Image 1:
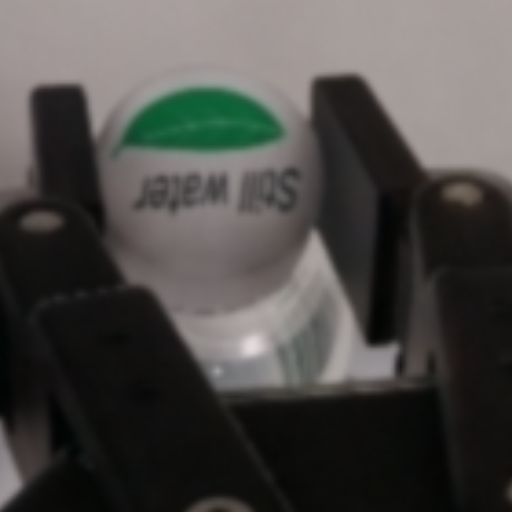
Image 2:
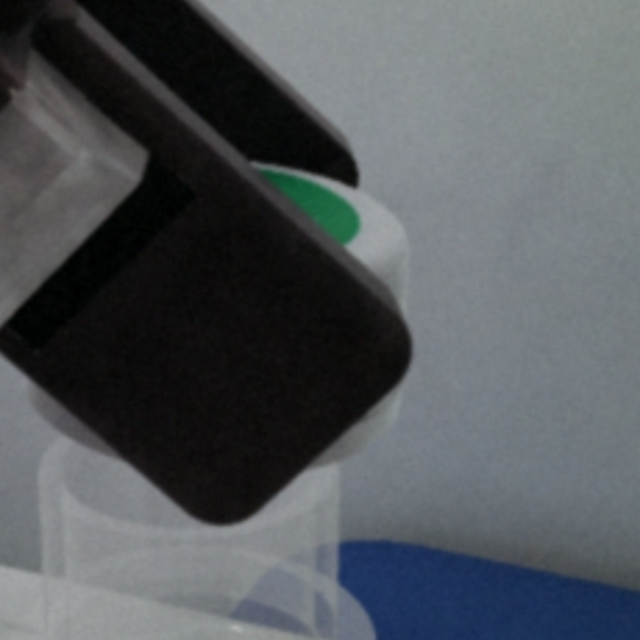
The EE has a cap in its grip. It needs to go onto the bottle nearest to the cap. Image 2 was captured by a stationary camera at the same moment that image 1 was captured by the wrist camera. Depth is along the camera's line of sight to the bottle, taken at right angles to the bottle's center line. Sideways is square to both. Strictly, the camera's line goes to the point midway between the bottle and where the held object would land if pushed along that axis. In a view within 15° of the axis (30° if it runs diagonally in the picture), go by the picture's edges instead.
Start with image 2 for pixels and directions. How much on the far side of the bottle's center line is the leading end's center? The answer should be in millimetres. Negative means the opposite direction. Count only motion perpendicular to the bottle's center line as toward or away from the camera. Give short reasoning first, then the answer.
Image 2: leading end at (210,388), bottle at (188,464)
Image 1: leading end at (198,209), bottle at (238,229)
Let g be the gap along the axis, d the offset away from image 2's camera, and s the offset to the right in image 2
s ≈ 2.0 mm
In image 2 it looks 6.5 mm out along the axis: 0.89 g + 0.45 d = 6.5
In image 1 it looks -6.4 mm across the axis (right is positive): -0.9 d - 0.44 s = -6.4
Solving: g = 4.2 mm, d = 6.1 mm
So: 6.1
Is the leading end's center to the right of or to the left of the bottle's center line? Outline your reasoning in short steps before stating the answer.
Leading end at (210,388), bottle at (188,464)
Gap along the axis ≈ 4.2 mm
Pushed straight on, it lands at (211,431)
Its miss has a component of 23.1 px to the right
Scale that way ≈ 11.61 px/mm
Offset = 23.1 / 11.61 = 2.0 mm
So: right
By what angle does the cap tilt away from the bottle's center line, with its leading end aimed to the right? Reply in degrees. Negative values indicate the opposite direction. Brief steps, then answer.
Leading end at (210,388)
10 mm back along its center line: (218,282)
If it were straight, that would be at (208,281)
The difference has a component of 9.5 px to the right
At about 11.75 px/mm, that's 9.5 / 11.75 = 0.8 mm
Its back end leans asin(0.8 / 10) = 5° that way, so its leading end points to the left
So: -5
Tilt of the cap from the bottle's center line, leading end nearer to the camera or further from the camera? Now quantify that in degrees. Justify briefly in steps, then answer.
If it were straight, the cap would be seen about 65° from end-on
It's seen about 65° from end-on
Its back end leans 65 - 65 = 0°
So: 0°
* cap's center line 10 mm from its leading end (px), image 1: (205,183)
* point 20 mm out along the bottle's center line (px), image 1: (256,188)
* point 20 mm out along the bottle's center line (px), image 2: (184,242)
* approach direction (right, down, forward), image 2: [0.03, 0.94, 0.33]
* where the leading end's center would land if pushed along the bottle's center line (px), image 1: (195,217)
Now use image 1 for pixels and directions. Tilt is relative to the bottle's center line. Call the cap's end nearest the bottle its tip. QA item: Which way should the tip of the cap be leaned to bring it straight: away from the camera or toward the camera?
The tip should be leaned 5° away from the camera.
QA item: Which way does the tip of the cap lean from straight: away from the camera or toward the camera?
The tip leans 5° toward the camera.
